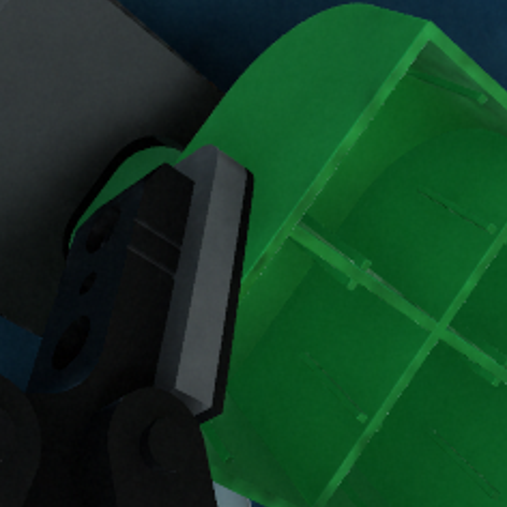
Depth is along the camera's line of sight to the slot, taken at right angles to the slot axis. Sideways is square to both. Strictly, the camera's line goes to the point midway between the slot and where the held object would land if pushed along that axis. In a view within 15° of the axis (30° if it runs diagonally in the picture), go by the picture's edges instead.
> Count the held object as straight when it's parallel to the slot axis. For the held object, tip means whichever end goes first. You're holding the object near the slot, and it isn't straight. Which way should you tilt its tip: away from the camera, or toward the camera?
toward
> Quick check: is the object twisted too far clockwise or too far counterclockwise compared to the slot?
counterclockwise
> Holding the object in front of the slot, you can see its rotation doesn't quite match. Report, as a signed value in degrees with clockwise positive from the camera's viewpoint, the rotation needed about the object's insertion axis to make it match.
+1.8 degrees
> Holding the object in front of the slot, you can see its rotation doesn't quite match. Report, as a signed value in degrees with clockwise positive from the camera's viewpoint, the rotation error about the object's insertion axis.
-1.8 degrees
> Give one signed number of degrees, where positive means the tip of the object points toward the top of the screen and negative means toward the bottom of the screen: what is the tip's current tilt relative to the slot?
6.5
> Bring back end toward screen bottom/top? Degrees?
Toward screen top, 6.5°
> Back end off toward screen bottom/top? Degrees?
Toward screen bottom, 6.5°
